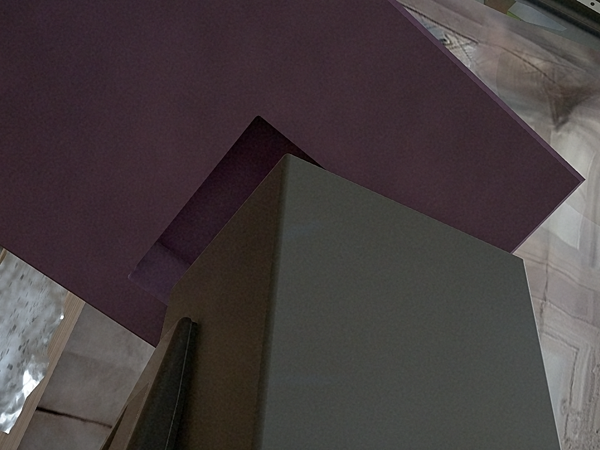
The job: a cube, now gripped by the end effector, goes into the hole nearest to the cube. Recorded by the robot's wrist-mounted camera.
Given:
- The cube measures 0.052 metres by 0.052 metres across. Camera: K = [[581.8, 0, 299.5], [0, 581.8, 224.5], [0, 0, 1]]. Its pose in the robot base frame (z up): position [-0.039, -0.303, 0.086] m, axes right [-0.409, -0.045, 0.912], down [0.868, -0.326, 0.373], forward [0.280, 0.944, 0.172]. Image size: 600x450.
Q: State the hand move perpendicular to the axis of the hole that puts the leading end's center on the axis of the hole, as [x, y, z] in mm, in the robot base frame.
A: [13.4, -0.1, -7.4]

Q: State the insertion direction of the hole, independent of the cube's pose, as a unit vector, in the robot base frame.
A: [0.01, 1.00, 0.00]

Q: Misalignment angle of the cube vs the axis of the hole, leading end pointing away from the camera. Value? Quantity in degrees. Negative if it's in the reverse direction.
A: -34

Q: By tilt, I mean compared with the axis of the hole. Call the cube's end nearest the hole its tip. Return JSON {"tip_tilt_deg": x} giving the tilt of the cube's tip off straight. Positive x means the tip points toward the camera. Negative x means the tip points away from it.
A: {"tip_tilt_deg": 34}

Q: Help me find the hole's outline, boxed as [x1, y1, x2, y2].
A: [126, 114, 421, 388]

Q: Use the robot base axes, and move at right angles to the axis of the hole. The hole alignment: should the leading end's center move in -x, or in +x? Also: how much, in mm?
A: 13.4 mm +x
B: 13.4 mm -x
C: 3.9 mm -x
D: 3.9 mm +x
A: A

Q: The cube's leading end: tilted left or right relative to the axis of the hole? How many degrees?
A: right, 10°

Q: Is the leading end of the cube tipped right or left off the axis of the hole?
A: right

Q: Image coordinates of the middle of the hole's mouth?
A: (274, 262)

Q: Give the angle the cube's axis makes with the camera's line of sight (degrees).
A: 58°

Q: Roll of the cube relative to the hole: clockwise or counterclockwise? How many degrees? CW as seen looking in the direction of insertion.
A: counterclockwise, 9°

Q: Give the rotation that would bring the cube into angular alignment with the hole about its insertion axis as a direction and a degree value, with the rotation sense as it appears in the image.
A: clockwise 9 deg

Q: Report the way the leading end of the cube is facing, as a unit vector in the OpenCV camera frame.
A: [0.06, -0.80, 0.60]

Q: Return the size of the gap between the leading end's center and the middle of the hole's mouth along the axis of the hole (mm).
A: 29.2 mm

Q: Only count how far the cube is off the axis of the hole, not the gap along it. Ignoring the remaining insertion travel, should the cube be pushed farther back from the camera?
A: Yes.

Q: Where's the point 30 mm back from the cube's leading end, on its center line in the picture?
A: (330, 420)

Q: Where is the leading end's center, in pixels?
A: (334, 274)

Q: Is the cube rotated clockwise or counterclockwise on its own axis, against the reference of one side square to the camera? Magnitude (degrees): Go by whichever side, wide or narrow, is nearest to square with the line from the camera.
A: clockwise, 32°

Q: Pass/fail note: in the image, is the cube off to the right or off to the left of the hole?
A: Off to the right

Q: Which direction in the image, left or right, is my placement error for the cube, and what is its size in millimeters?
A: Right, 13.3 mm

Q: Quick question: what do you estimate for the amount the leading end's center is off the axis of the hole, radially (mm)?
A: 15.3 mm
